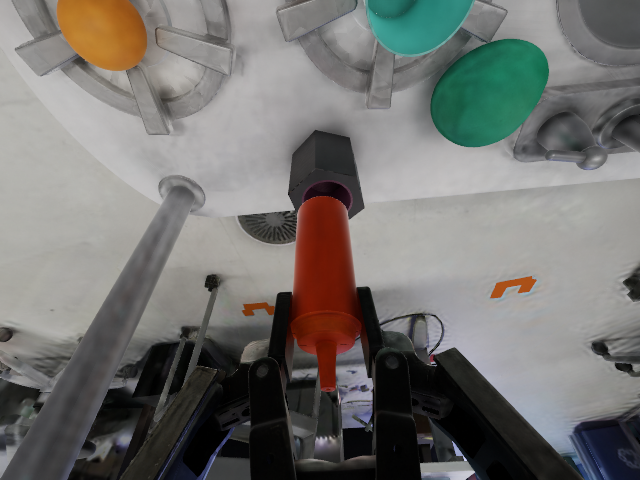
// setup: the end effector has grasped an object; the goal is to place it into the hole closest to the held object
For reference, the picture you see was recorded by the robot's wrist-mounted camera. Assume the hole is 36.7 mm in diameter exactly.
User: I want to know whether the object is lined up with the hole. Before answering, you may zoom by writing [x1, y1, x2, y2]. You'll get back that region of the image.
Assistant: [180, 50, 520, 390]
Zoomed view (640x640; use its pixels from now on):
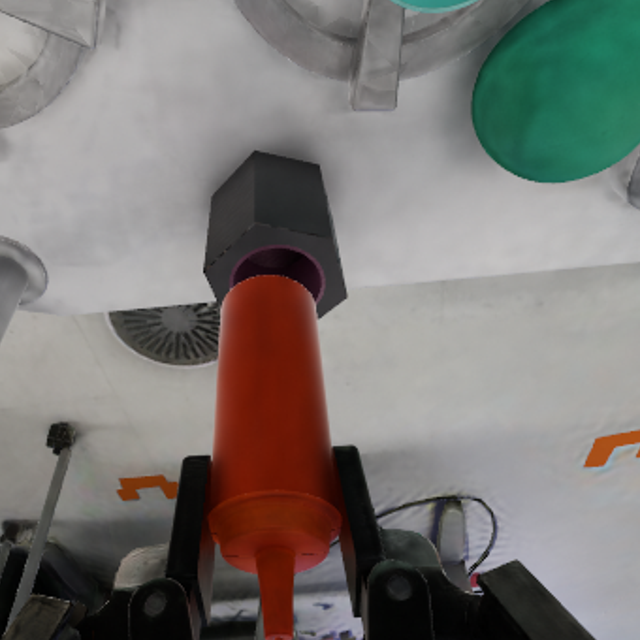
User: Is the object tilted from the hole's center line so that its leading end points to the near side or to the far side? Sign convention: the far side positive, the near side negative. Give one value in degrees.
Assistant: -1
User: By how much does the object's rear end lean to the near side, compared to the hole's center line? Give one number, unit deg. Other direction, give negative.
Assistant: -1
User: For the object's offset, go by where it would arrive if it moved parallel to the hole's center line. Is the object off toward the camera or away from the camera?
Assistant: toward the camera
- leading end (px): (268, 311)
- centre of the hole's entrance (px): (277, 285)
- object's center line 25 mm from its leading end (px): (269, 360)
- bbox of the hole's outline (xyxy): [233, 248, 321, 319]
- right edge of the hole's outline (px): (321, 283)
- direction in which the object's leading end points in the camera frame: [-0.01, -0.71, 0.70]
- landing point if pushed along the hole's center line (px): (267, 266)
